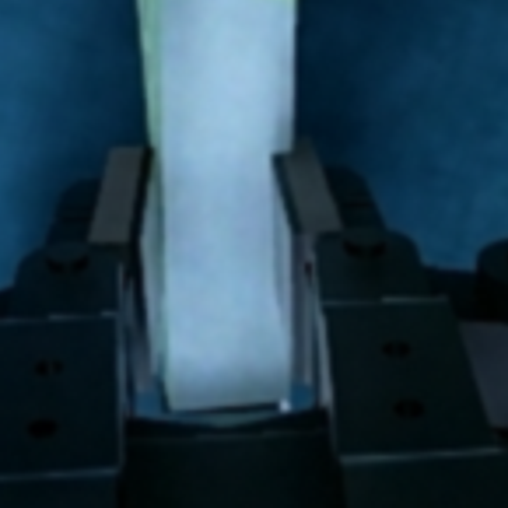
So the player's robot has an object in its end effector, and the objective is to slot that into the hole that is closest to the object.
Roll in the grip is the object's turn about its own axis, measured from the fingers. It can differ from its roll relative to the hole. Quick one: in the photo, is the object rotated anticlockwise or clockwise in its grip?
It's rotated anticlockwise in its grip.

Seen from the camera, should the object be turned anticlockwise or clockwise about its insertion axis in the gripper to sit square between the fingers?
Clockwise

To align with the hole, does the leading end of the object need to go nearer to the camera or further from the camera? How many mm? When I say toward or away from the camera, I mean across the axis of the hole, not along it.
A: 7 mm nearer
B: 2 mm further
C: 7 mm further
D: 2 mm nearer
C

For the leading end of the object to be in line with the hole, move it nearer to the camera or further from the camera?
Further

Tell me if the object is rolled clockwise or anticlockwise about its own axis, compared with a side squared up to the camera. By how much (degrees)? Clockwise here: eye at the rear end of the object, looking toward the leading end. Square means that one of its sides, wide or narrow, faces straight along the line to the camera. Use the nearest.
Anticlockwise, 8°

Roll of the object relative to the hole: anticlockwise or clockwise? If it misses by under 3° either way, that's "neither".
Anticlockwise

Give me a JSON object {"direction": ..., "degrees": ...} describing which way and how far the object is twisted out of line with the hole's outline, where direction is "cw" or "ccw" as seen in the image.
{"direction": "ccw", "degrees": 5}

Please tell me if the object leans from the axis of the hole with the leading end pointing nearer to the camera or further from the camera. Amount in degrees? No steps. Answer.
Nearer, 1°

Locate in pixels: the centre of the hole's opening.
(223, 395)

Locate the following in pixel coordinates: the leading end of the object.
(226, 395)

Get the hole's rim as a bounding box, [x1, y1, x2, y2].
[159, 377, 290, 414]

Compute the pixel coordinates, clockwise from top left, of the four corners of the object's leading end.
(164, 386), (278, 377), (290, 403), (170, 413)

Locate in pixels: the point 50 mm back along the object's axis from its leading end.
(221, 93)

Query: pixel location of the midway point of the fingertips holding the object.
(214, 218)

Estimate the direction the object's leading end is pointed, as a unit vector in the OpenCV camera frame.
[0.01, 0.98, 0.20]

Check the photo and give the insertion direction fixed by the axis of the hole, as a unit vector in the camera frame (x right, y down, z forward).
[0.00, 0.98, 0.21]

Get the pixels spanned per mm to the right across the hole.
5.8

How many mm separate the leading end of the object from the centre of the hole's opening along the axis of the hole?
4 mm

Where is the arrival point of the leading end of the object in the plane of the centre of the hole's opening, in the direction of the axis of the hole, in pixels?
(226, 416)

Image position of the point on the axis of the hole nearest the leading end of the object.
(223, 374)
